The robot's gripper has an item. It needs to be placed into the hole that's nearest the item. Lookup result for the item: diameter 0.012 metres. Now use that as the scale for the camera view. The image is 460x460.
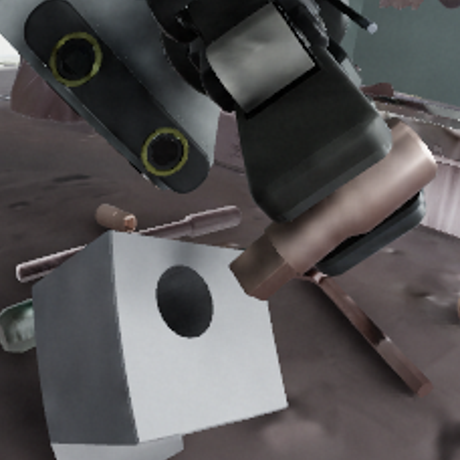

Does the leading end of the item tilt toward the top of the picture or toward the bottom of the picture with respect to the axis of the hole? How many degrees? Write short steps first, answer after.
Leading end at (245, 284)
30 mm back along its center line: (395, 160)
If it were straight, that would be at (420, 223)
The difference has a component of 73.4 px toward the top of the picture
At about 7.17 px/mm, that's 73.4 / 7.17 = 10.2 mm
Its tail end leans asin(10.2 / 30) = 20° that way, so its leading end points toward the bottom of the picture
Answer: 20° down
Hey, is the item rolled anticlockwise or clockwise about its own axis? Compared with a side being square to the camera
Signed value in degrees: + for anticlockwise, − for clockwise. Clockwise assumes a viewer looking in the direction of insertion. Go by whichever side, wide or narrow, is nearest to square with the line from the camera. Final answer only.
-26
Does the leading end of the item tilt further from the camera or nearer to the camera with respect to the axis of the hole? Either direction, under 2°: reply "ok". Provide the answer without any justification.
nearer
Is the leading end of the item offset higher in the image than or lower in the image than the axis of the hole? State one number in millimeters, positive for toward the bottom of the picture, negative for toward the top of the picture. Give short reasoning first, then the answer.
Leading end at (245, 284), hole at (185, 301)
Gap along the axis ≈ 14.9 mm
Pushed straight in, it lands at (187, 305)
Its miss has a component of 4.5 px toward the bottom of the picture
Scale that way ≈ 5.74 px/mm
Offset = 4.5 / 5.74 = 0.8 mm
Answer: +0.8
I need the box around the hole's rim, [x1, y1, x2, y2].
[156, 264, 213, 338]
